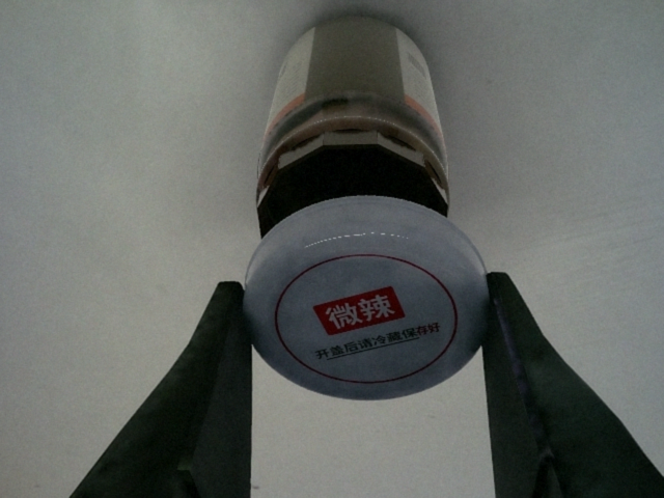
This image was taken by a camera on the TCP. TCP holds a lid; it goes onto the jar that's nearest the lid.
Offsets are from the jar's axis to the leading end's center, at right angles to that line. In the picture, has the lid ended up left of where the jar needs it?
No

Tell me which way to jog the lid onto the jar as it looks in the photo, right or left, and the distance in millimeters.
Left, 3.5 millimeters

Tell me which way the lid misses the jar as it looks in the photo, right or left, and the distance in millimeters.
Right, 3.5 millimeters

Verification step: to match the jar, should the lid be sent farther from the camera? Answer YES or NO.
NO
